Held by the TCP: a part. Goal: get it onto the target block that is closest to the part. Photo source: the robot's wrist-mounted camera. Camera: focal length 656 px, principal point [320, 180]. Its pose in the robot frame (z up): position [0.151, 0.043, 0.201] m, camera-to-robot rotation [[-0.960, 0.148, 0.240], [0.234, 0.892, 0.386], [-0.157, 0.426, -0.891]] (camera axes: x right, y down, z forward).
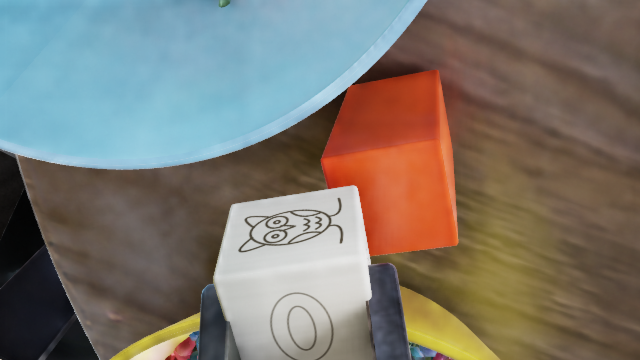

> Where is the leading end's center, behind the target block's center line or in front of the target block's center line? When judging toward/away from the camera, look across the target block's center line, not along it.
Behind
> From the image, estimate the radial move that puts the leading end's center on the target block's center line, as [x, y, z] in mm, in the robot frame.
[-20.9, -4.0, 0.0]
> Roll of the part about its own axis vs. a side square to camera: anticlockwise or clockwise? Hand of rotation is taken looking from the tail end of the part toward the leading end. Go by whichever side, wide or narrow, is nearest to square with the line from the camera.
Anticlockwise
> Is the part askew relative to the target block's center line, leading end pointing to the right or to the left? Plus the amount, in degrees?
Left, 9°
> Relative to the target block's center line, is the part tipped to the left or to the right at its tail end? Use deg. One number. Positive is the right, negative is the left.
9
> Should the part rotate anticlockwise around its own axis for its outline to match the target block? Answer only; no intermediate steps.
Yes
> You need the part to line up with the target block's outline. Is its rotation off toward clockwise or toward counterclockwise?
It's off toward clockwise.
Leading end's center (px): [305, 246]
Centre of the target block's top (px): [389, 203]
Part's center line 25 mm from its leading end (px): [302, 313]
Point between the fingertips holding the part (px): [307, 293]
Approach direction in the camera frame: [0.16, -0.43, 0.89]
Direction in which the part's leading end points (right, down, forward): [0.00, -0.46, 0.89]
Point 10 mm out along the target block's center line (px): [387, 223]
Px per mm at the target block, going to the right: 4.2
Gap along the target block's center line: 8.4 mm
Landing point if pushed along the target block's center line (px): [311, 229]
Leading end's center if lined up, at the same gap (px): [387, 220]
